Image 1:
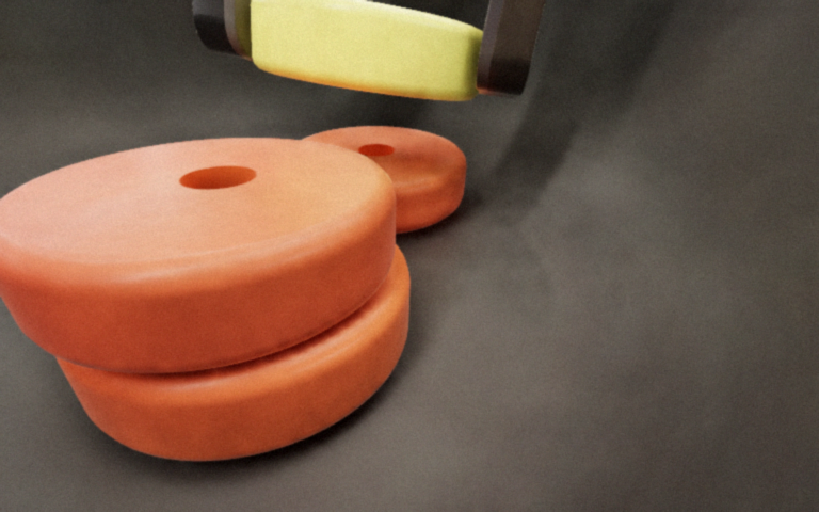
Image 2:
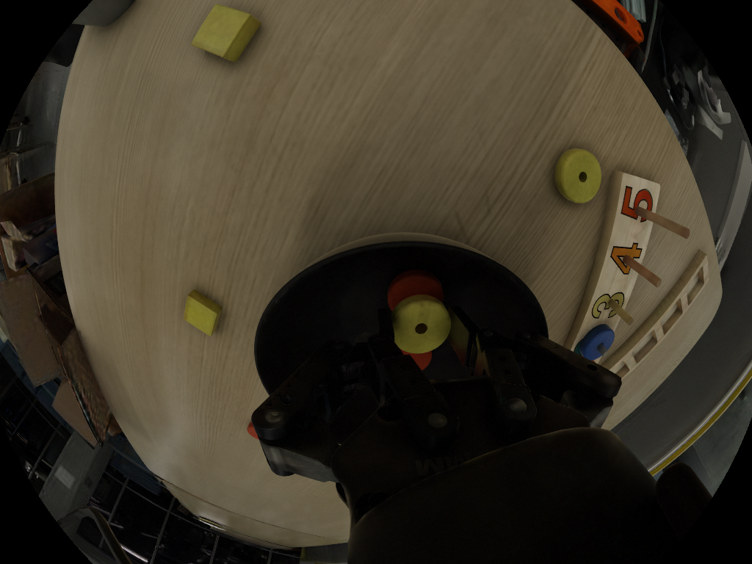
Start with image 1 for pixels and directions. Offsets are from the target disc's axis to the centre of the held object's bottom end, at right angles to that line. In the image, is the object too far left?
Yes
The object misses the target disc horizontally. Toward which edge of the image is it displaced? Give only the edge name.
left
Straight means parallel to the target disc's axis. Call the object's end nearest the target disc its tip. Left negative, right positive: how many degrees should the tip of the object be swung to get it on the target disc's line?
7°
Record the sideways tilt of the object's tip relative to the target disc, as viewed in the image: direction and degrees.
Left, 7°
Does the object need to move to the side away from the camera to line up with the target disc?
Yes
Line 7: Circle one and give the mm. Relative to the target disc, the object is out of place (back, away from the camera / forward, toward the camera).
Forward, toward the camera, 6.6 mm
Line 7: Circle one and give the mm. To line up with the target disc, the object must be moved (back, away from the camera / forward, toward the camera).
Back, away from the camera, 6.6 mm
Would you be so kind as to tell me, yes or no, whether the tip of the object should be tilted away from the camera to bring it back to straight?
Yes
